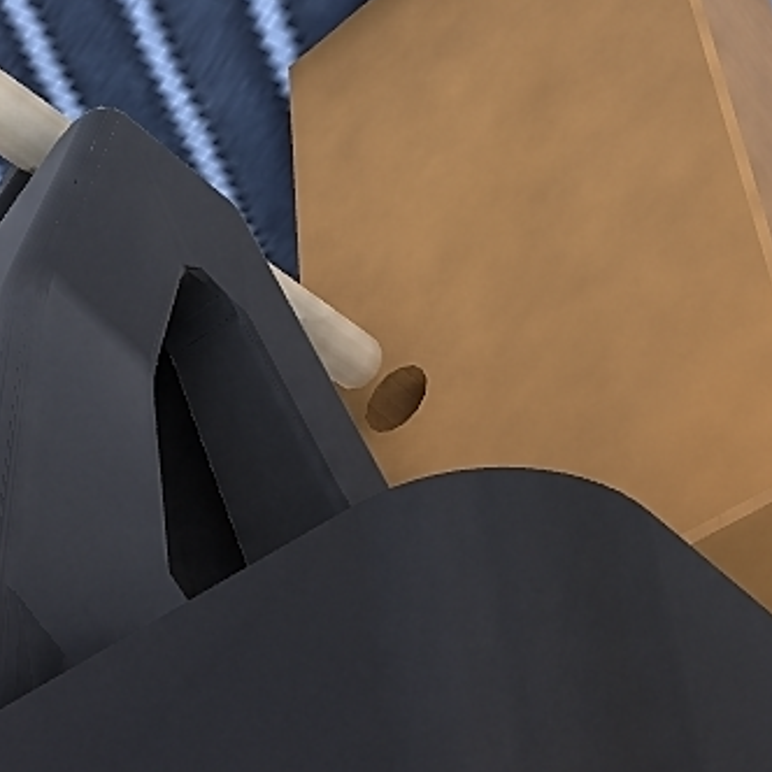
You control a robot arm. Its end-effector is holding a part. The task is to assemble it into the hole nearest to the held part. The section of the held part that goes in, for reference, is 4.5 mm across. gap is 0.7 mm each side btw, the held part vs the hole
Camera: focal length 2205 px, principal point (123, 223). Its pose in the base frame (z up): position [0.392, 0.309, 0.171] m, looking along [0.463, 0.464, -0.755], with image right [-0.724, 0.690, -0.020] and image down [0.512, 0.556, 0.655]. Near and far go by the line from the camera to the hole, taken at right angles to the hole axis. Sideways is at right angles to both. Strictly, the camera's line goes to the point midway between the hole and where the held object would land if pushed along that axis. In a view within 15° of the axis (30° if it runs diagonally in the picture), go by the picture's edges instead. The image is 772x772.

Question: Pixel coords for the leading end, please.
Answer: (364, 366)
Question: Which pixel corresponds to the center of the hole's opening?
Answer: (396, 398)
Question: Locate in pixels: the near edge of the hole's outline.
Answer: (414, 413)
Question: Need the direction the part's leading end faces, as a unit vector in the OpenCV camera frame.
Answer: [0.69, 0.48, 0.54]
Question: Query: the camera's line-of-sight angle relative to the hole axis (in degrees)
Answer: 54.0 degrees
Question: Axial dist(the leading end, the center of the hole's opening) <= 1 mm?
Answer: no
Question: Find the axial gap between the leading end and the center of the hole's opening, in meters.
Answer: 0.0040 m
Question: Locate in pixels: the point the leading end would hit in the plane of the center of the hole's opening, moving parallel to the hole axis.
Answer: (398, 394)
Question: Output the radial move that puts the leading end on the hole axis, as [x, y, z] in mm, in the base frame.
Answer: [0.2, 0.0, 0.3]
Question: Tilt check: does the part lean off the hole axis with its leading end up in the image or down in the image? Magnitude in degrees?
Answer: up, 3.5 degrees
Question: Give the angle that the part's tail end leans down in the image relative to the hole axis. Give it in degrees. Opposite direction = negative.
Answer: 3.5
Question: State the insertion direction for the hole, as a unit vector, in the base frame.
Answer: [0.00, 1.00, 0.00]
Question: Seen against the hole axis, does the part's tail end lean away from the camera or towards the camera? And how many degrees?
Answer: towards, 5.4 degrees
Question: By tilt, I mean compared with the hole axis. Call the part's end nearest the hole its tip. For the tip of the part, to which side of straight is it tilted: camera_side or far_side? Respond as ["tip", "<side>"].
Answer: ["tip", "far_side"]
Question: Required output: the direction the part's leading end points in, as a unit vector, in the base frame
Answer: [-0.01, 0.99, -0.11]
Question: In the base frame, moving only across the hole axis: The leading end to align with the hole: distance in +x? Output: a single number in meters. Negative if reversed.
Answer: 0.0002
